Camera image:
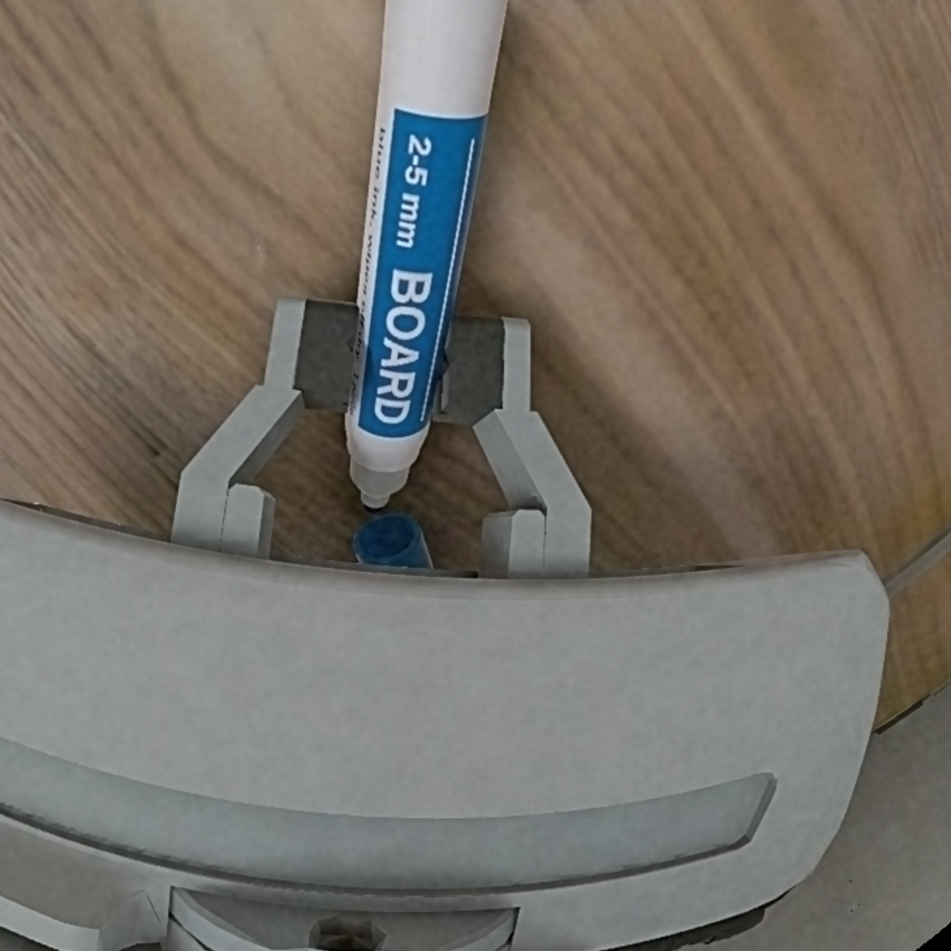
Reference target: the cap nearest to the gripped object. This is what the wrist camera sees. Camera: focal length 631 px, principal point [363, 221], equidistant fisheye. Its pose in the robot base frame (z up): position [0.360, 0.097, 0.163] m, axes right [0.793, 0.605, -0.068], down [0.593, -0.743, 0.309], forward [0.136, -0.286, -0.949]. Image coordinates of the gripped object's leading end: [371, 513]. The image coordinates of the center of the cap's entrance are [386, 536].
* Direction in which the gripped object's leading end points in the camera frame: [-0.09, 0.90, 0.43]
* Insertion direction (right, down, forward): [0.26, 0.92, 0.28]
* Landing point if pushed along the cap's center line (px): [382, 542]
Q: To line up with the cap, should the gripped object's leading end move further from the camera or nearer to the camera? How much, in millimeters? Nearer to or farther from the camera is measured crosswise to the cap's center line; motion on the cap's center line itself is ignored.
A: 1.4 mm further
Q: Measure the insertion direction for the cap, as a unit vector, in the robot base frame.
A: [0.79, -0.61, 0.00]
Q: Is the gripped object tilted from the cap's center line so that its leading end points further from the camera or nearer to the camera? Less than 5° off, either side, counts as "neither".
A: Further
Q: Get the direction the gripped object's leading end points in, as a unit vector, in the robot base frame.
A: [0.52, -0.84, -0.13]
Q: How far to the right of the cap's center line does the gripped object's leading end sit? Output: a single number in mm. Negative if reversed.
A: -1.3
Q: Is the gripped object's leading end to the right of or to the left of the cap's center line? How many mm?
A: 1.3 mm left
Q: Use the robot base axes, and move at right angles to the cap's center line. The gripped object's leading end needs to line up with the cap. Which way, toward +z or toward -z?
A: -z
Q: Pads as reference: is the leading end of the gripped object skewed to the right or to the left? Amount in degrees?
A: 0°
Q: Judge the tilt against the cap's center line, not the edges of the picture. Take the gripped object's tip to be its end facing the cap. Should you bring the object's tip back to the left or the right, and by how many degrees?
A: The right, 18°
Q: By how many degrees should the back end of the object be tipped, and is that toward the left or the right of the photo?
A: 18°, toward the left.
